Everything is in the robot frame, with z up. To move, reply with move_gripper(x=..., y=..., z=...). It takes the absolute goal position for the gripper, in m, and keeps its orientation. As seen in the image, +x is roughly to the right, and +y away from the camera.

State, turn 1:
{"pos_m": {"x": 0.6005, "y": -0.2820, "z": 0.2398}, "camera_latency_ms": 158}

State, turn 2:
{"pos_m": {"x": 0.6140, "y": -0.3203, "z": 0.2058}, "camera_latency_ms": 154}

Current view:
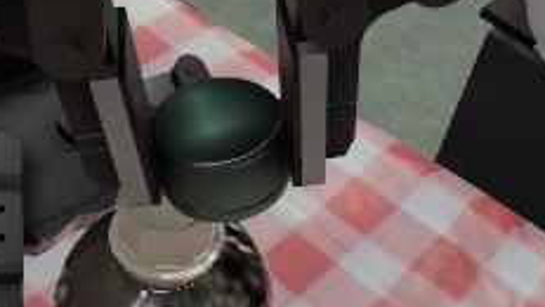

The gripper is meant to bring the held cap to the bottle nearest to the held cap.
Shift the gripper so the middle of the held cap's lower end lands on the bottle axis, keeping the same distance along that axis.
move_gripper(x=0.6011, y=-0.3216, z=0.2058)
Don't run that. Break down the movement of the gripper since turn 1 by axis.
{"x": 0.0135, "y": -0.0383, "z": -0.0340}
